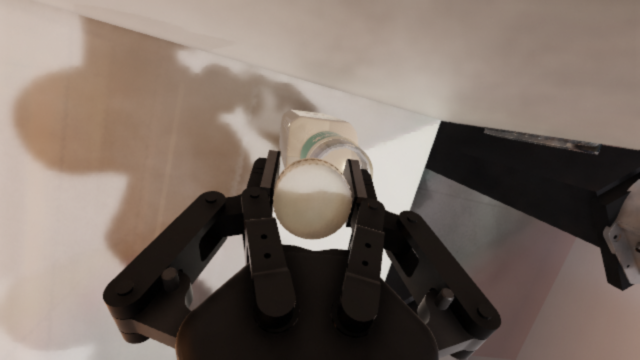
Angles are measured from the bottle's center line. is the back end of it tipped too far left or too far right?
left
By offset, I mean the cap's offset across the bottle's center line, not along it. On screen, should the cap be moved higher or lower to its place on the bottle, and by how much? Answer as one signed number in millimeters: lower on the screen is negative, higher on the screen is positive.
+6.6 mm
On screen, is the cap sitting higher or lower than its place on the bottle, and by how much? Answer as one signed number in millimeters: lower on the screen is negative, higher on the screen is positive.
-6.6 mm
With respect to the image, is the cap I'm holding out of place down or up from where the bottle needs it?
down
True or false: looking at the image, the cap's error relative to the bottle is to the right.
False
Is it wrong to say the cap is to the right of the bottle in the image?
Yes
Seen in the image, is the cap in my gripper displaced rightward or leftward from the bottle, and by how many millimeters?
Leftward, 21.2 mm
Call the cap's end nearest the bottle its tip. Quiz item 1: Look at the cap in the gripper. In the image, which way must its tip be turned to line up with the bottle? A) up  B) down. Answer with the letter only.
A
